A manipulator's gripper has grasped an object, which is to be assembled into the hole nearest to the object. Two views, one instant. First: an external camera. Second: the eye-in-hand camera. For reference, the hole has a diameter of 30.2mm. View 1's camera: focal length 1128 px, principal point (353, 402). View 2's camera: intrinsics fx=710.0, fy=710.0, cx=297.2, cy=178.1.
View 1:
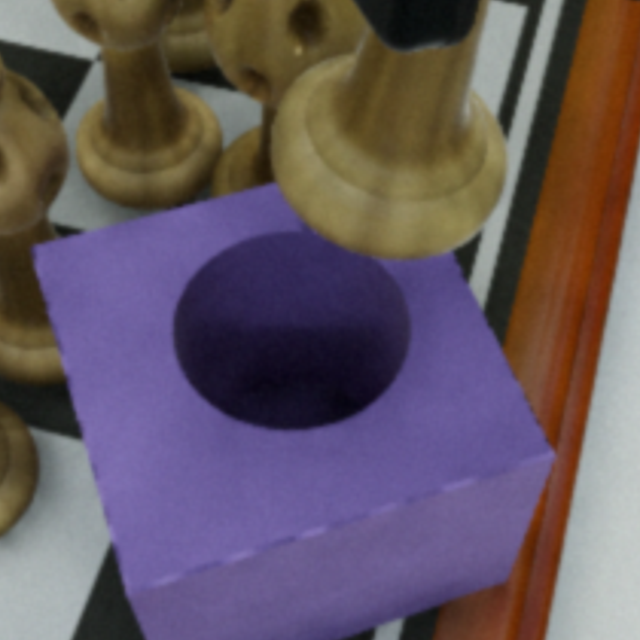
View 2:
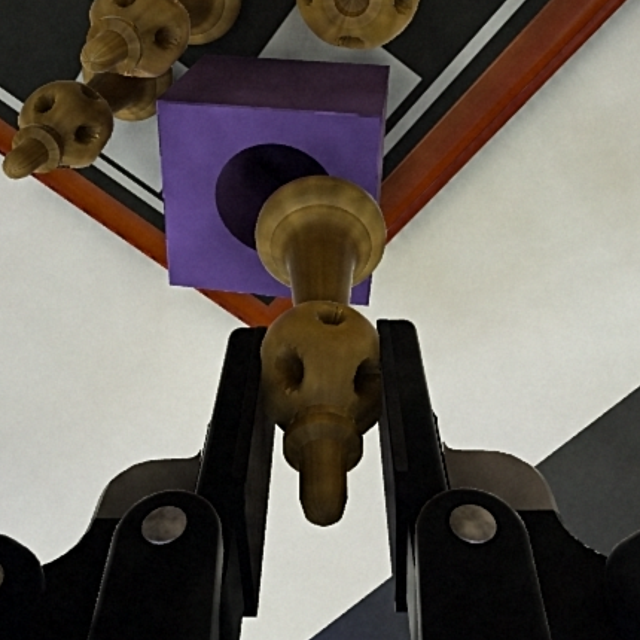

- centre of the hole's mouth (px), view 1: (292, 325)
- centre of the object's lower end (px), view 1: (384, 170)
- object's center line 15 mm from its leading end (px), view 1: (413, 77)
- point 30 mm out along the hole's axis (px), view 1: (285, 164)
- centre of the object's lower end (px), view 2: (320, 228)
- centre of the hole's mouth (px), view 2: (275, 201)
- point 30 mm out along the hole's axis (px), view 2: (248, 266)
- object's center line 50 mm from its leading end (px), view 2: (322, 409)
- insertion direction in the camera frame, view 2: [0.16, -0.42, 0.90]
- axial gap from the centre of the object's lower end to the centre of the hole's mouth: 19.4 mm
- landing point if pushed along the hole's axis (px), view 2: (331, 189)
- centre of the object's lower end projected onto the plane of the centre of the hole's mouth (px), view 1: (377, 270)
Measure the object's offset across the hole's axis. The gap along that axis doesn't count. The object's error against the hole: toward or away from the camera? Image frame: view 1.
Away
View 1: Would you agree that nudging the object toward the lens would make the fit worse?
No
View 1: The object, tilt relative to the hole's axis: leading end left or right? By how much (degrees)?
left, 8.7 degrees
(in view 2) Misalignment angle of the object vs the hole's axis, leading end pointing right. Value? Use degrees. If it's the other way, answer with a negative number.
-8.6
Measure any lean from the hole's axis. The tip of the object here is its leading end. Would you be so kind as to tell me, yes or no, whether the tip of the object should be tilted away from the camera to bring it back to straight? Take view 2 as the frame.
Yes
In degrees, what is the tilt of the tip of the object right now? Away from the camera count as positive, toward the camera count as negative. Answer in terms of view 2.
-1.7°
